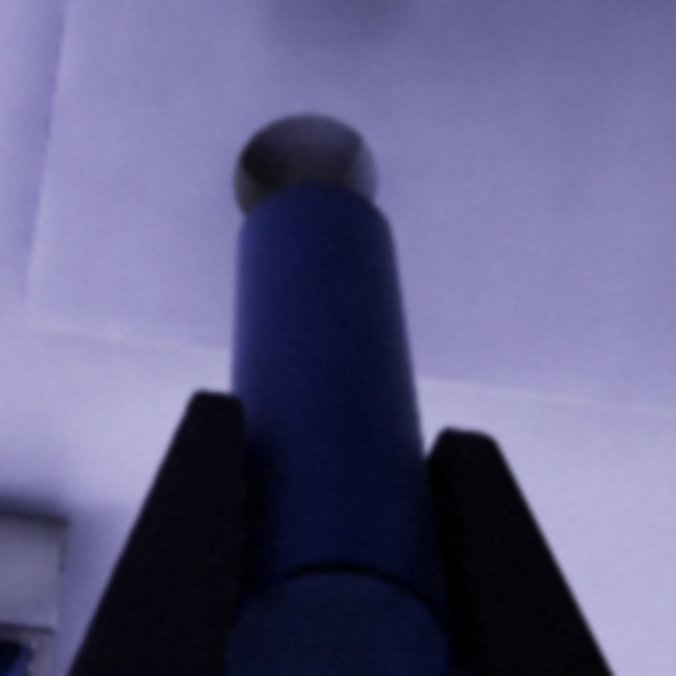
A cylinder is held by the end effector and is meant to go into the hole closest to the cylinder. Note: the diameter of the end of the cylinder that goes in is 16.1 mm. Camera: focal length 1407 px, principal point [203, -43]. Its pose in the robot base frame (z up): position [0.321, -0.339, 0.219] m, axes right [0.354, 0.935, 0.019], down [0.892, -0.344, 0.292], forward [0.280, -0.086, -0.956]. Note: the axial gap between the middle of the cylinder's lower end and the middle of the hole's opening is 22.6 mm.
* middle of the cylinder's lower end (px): [315, 248]
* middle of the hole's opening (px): [306, 181]
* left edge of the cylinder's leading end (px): [237, 259]
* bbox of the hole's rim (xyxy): [234, 116, 377, 244]
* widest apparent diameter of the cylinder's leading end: 159 px
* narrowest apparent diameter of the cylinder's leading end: 134 px
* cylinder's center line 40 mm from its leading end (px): [331, 551]
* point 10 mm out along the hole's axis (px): [314, 221]
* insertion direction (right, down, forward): [-0.02, -0.29, 0.96]
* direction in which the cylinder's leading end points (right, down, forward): [0.04, -0.37, 0.93]
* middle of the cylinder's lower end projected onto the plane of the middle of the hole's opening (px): [296, 153]
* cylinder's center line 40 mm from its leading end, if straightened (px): [366, 513]

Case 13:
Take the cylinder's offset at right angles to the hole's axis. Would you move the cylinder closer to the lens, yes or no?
No

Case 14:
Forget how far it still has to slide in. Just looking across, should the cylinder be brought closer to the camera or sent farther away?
farther away

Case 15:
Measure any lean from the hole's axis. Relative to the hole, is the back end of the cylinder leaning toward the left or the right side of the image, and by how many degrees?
Toward the left side, 4 degrees

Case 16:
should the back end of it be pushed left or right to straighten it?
right

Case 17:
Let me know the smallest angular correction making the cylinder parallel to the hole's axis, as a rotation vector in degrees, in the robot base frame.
[-5, -3, 0]

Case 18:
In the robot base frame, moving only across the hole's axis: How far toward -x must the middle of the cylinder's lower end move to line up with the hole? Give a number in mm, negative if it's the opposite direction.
-3.7

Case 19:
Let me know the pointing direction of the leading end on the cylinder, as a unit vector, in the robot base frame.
[-0.06, 0.09, -0.99]

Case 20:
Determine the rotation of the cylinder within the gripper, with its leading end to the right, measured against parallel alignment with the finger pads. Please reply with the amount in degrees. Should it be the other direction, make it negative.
+2
